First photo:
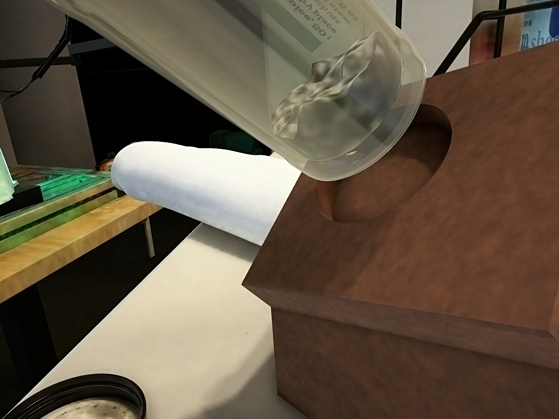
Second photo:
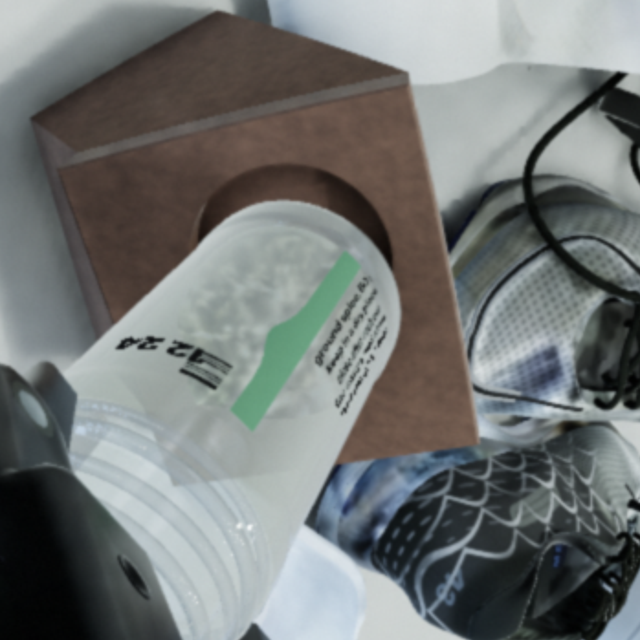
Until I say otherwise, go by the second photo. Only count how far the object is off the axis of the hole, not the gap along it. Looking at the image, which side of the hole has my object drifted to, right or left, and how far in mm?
Right, 4.2 mm
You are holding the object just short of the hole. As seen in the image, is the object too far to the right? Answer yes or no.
Yes
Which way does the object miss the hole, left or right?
right
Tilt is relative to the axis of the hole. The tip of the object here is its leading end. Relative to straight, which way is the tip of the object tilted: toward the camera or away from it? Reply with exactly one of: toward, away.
toward
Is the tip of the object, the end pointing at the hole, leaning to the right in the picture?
Yes
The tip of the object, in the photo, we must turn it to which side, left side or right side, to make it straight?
left
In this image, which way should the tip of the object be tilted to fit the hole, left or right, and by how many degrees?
Left, 11 degrees
